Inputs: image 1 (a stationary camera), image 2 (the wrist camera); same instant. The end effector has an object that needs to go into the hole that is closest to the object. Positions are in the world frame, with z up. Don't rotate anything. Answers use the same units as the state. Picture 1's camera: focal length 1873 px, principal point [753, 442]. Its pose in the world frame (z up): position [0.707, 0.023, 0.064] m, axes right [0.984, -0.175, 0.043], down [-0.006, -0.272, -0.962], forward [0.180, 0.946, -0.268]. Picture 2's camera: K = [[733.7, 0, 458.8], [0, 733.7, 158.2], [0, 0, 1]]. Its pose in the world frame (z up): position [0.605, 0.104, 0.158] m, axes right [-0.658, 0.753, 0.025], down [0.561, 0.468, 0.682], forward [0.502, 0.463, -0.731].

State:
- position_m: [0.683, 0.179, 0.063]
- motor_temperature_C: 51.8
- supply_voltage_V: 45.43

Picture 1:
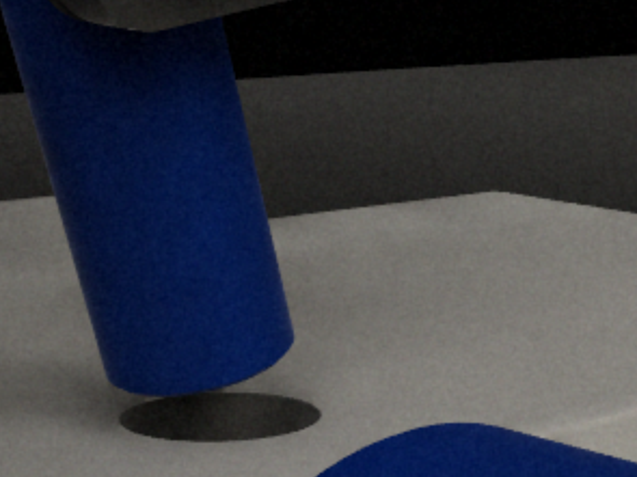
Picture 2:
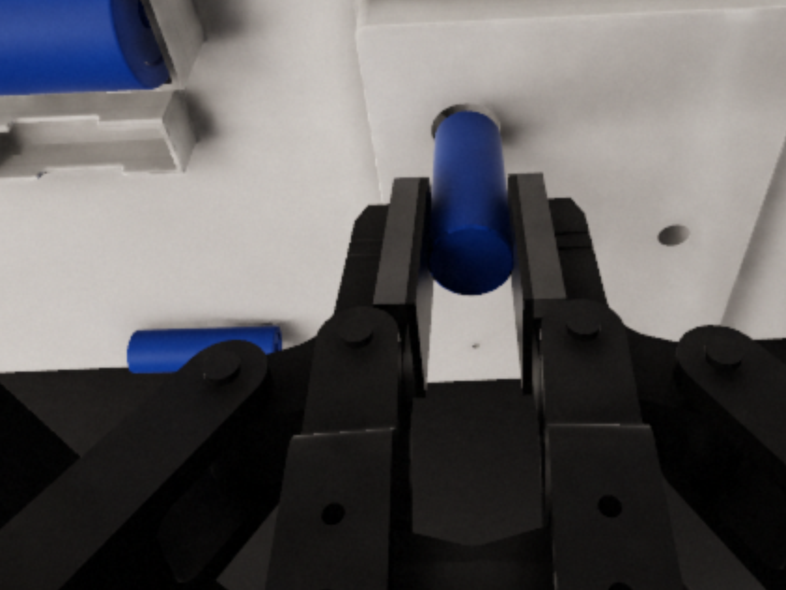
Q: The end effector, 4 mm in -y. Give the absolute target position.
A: [0.683, 0.175, 0.063]
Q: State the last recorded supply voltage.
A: 45.43 V
